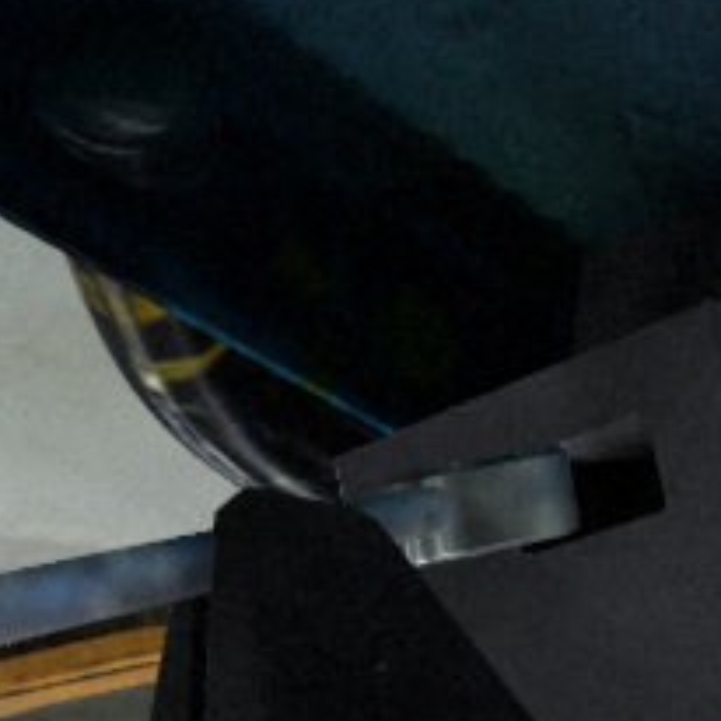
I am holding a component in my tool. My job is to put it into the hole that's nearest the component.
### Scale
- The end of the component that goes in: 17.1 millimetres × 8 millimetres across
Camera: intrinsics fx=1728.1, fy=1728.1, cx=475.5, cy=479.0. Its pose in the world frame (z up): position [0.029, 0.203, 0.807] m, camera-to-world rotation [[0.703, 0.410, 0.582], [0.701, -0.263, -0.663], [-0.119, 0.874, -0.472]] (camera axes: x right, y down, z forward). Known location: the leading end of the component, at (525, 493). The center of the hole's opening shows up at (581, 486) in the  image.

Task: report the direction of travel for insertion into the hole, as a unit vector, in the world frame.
[0.89, -0.01, -0.45]
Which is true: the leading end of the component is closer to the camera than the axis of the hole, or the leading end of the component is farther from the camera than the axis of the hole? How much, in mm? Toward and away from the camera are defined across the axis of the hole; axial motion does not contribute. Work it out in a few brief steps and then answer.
Leading end at (525, 493), hole at (581, 486)
Gap along the axis ≈ 8.4 mm
Pushed straight in, it lands at (580, 490)
Its miss has a component of 1.0 px farther from the camera
Scale that way ≈ 7.95 px/mm
Offset = 1.0 / 7.95 = 0.1 mm
=> Farther, 0.1 mm
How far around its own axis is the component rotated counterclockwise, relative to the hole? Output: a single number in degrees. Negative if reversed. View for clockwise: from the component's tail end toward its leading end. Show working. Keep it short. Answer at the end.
Across its leading end, its midline runs from (517, 451) to (532, 534)
Matched to the hole, that would run from (512, 452) to (537, 533)
So it's rolled about 8° clockwise
=> -8
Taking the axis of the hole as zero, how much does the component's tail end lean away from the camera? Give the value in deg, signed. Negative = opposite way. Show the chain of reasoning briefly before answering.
Leading end at (525, 493)
50 mm back along its center line: (188, 571)
If it were straight, that would be at (81, 515)
The difference has a component of 89.6 px closer to the camera
At about 8.49 px/mm, that's 89.6 / 8.49 = 10.6 mm
Its tail end leans asin(10.6 / 50) = 12° that way, so its leading end points farther from the camera
=> -12
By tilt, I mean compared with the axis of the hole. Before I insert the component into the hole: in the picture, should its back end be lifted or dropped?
Lifted
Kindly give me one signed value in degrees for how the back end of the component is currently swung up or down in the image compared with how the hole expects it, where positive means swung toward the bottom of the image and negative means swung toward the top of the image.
+5°
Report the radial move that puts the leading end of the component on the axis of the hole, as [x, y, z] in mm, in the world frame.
[-0.1, 0.2, -0.3]
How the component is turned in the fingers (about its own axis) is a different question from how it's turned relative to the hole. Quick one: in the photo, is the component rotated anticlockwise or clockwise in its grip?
It's rotated clockwise in its grip.
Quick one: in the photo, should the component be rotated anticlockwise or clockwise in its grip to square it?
It should be rotated anticlockwise in its grip.
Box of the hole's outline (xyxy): [501, 411, 667, 557]
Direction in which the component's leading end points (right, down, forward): [0.49, -0.10, 0.86]
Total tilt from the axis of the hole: 13 degrees
